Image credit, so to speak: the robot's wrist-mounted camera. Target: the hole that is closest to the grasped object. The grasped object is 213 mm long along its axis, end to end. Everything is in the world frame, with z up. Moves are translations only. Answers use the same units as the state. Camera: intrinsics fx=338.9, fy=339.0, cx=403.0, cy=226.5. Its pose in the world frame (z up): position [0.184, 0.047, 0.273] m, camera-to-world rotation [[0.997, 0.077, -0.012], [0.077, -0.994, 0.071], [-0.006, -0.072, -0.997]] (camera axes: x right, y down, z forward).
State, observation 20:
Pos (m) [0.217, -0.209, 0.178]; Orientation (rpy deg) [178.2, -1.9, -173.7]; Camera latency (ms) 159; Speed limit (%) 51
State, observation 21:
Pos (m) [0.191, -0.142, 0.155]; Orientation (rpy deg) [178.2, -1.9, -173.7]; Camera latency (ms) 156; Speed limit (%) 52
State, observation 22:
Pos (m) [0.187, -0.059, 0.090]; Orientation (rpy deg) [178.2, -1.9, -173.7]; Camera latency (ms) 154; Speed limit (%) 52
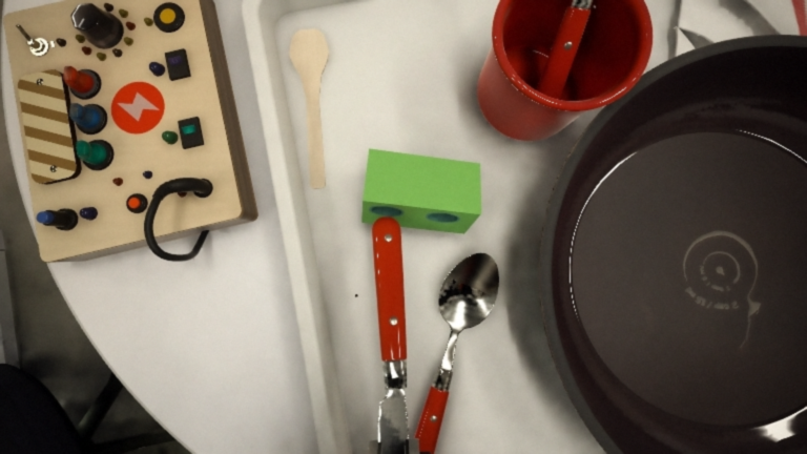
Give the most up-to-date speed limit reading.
52%
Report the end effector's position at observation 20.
[0.217, -0.209, 0.178]
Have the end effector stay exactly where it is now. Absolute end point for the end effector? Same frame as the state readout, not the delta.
[0.187, -0.059, 0.090]
